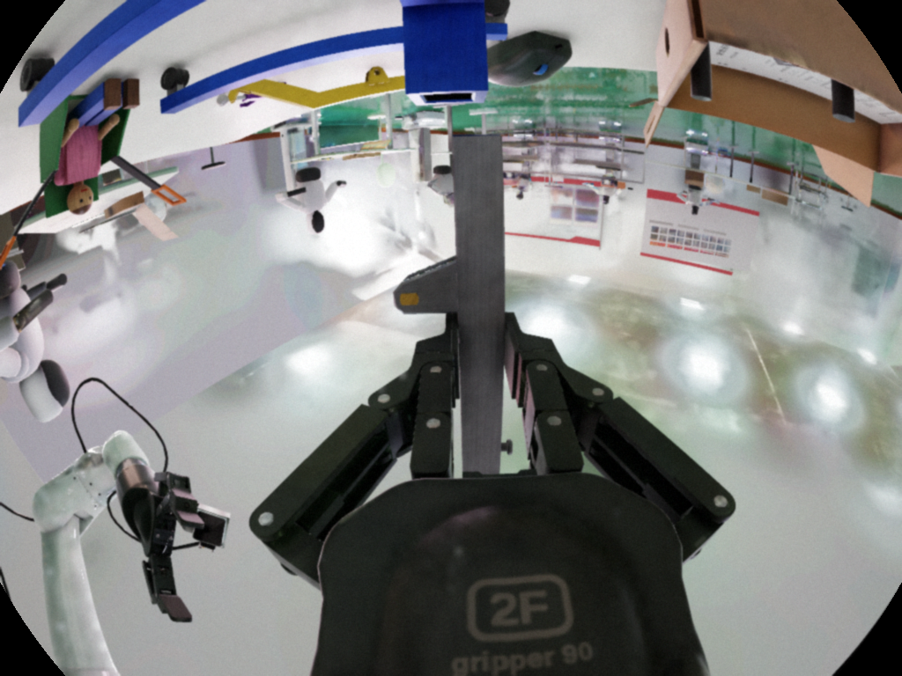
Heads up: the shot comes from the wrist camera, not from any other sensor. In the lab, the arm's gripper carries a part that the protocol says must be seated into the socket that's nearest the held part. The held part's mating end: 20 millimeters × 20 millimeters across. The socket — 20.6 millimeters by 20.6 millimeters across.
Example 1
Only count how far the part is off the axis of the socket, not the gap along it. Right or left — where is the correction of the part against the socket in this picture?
Left

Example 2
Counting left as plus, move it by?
10.9 mm

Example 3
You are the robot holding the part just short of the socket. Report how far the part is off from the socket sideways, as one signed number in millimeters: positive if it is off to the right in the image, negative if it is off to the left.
+10.9 mm

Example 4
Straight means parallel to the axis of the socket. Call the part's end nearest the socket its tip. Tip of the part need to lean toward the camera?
Yes

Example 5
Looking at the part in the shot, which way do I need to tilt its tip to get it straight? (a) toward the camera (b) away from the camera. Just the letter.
a
